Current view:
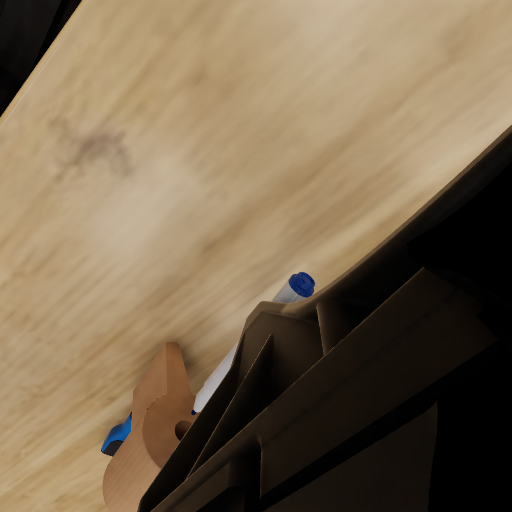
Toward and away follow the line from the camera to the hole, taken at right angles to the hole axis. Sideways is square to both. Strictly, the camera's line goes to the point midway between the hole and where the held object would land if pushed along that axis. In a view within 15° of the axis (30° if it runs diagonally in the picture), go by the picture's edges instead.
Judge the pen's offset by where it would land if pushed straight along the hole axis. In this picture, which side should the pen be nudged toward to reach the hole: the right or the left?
It should be nudged toward the right.
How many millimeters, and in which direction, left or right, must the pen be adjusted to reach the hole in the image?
2.9 mm, right
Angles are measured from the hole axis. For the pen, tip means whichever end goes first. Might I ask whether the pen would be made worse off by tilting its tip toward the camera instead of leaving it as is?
No
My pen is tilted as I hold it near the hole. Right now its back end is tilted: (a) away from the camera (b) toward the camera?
b
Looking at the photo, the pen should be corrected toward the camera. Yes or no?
Yes
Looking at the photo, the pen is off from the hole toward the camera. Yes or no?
No
